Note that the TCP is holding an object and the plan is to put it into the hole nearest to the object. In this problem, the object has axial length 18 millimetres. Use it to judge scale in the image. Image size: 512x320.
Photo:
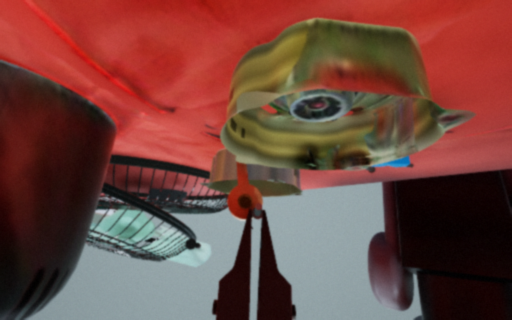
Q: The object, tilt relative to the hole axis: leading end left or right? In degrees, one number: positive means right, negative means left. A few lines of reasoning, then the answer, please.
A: Leading end at (257, 213)
10 mm back along its center line: (258, 210)
If it were straight, that would be at (258, 212)
The difference has a component of 0.6 px left
At about 2.0 px/mm, that's 0.6 / 2.0 = 0.3 mm
Its rear end leans asin(0.3 / 10) = 2° that way, so its leading end points right
Answer: 2
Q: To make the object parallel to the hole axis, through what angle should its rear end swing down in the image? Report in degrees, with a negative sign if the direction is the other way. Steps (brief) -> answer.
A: Leading end at (257, 213)
10 mm back along its center line: (258, 210)
If it were straight, that would be at (258, 212)
The difference has a component of 2.5 px up in the image
At about 2.05 px/mm, that's 2.5 / 2.05 = 1.2 mm
Its rear end leans asin(1.2 / 10) = 7° that way, so its leading end points down in the image
Answer: 7
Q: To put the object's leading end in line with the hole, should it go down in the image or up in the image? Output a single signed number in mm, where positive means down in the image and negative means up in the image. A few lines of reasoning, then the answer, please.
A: Leading end at (257, 213), hole at (245, 201)
Gap along the axis ≈ 0.7 mm
Pushed straight in, it lands at (257, 213)
Its miss has a component of 12.8 px down in the image
Scale that way ≈ 1.87 px/mm
Offset = 12.8 / 1.87 = 6.8 mm
Answer: -6.8
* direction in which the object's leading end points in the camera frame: [-0.03, 0.40, 0.92]
